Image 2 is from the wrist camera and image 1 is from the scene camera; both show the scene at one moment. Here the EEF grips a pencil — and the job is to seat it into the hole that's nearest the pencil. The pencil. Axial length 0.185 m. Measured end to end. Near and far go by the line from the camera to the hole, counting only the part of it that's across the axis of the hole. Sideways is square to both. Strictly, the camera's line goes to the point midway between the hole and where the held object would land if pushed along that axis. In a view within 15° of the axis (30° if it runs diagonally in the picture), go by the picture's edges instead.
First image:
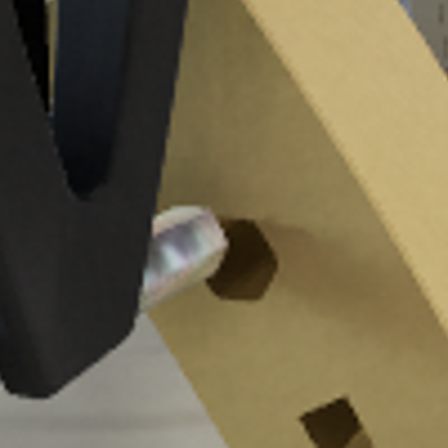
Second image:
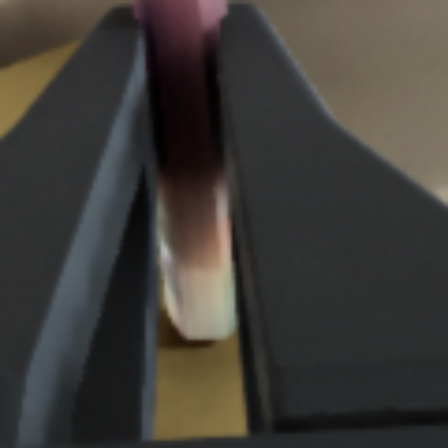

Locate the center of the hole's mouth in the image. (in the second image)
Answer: x=186, y=314

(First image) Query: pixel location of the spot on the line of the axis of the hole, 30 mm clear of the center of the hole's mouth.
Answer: x=76, y=384

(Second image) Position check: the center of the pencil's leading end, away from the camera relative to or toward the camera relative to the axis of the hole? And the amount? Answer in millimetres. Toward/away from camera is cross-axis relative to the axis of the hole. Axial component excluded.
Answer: Toward, 3 mm

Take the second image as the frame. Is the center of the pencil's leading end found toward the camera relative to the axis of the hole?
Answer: Yes

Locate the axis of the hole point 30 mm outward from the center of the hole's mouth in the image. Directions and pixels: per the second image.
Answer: x=161, y=67

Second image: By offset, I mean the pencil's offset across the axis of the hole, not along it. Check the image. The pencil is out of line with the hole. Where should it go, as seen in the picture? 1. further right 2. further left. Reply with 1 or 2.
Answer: 2

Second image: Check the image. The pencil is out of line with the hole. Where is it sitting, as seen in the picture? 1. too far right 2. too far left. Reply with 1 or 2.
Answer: 1

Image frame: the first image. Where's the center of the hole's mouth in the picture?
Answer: x=234, y=259

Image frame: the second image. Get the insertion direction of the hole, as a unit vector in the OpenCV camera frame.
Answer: [0.05, 0.83, 0.56]

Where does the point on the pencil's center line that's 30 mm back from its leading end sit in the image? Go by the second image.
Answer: x=187, y=89

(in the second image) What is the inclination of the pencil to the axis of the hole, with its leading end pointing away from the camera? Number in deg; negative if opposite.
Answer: 7

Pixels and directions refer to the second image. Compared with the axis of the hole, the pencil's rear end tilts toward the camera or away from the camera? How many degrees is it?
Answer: Toward, 7°

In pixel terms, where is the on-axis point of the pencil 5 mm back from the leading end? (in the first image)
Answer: x=172, y=251

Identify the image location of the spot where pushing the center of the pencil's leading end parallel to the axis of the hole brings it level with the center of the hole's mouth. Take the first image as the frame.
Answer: x=210, y=230

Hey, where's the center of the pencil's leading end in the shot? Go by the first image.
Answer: x=197, y=240

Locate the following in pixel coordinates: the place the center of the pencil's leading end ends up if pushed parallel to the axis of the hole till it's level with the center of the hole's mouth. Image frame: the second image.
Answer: x=210, y=336

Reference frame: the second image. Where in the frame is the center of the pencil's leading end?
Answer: x=208, y=313
